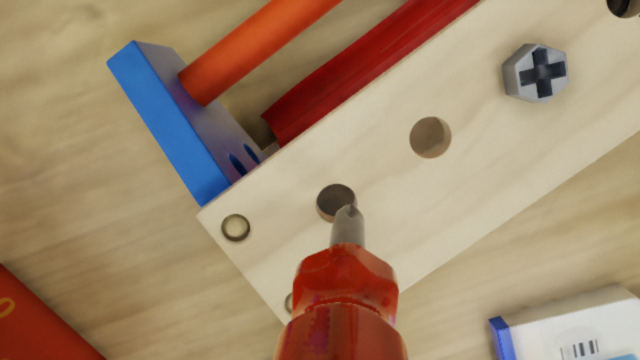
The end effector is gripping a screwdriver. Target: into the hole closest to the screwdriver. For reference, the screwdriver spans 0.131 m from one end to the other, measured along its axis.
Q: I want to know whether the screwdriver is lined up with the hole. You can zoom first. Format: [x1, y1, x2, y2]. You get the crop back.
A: [300, 150, 400, 250]
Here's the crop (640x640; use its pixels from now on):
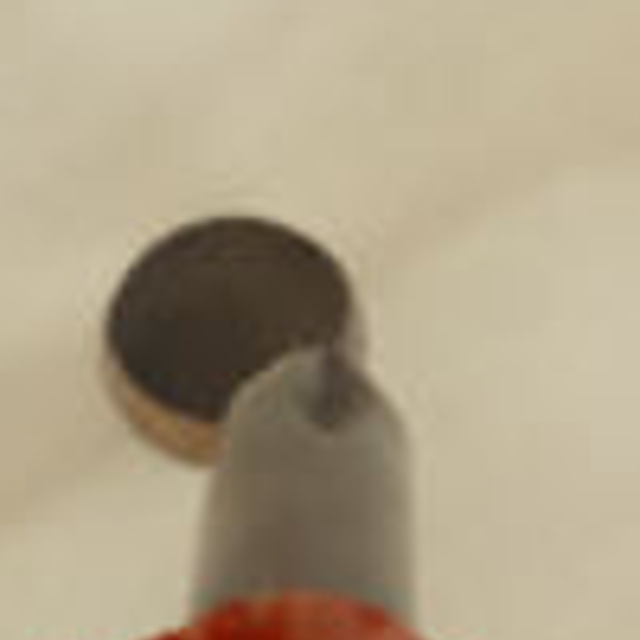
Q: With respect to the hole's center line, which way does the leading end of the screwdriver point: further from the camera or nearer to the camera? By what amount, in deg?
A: Nearer, 3 deg
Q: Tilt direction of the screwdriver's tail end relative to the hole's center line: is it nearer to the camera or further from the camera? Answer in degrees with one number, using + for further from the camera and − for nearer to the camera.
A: 3
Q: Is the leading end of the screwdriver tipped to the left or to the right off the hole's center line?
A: Right
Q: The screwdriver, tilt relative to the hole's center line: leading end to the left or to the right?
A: Right
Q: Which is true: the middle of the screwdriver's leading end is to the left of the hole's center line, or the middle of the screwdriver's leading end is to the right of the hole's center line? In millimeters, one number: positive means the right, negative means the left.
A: 3.7
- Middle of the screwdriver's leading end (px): (316, 381)
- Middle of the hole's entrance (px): (235, 345)
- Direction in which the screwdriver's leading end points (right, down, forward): [0.08, -0.30, 0.95]
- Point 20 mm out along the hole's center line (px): (260, 451)
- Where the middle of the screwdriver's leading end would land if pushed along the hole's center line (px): (302, 337)
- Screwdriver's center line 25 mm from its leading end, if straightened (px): (363, 532)
